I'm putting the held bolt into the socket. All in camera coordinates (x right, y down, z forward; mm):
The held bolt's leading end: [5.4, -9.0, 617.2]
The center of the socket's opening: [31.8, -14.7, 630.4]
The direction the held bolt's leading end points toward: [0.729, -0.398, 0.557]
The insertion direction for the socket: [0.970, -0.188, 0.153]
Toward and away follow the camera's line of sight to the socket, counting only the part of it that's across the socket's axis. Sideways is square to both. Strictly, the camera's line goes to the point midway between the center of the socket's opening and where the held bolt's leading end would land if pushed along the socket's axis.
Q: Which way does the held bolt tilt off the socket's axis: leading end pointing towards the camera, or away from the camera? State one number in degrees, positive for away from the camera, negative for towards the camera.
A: 27
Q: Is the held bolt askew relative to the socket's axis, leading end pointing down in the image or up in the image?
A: Up
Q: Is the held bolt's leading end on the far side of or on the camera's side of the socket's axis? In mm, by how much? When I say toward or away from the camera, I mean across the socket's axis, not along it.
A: 8.9 mm to the camera's side
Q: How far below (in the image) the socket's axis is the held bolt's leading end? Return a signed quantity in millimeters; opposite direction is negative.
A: 0.5
